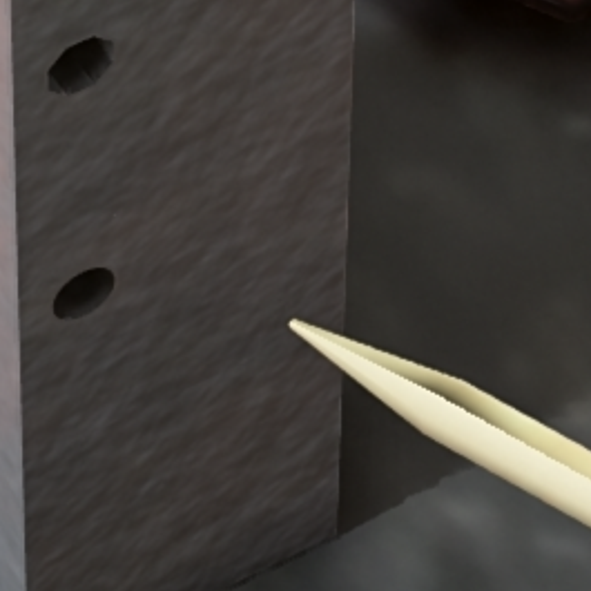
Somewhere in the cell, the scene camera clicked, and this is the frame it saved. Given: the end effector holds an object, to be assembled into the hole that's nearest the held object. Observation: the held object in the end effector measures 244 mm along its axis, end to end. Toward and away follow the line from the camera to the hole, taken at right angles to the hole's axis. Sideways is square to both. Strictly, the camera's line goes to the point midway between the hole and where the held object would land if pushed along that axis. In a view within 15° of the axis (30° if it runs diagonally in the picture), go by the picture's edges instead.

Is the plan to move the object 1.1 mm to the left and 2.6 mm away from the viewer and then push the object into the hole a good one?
No. That move goes the wrong way. Tilt the object's back end 19° to the left and 7° away from the viewer, pivoting on its leading end. Shift the object 1.1 mm to the left and 2.6 mm toward the viewer. Then push it straight in.
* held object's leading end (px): (292, 323)
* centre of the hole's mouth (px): (80, 66)
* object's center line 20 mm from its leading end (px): (483, 429)
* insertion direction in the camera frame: [-0.52, -0.66, 0.55]
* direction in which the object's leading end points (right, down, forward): [-0.71, -0.36, 0.60]
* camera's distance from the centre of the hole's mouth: 51.9 cm
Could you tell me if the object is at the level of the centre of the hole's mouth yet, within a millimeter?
no
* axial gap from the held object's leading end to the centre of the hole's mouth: 28.9 mm
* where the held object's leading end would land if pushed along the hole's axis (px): (103, 72)
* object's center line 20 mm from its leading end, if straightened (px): (431, 507)
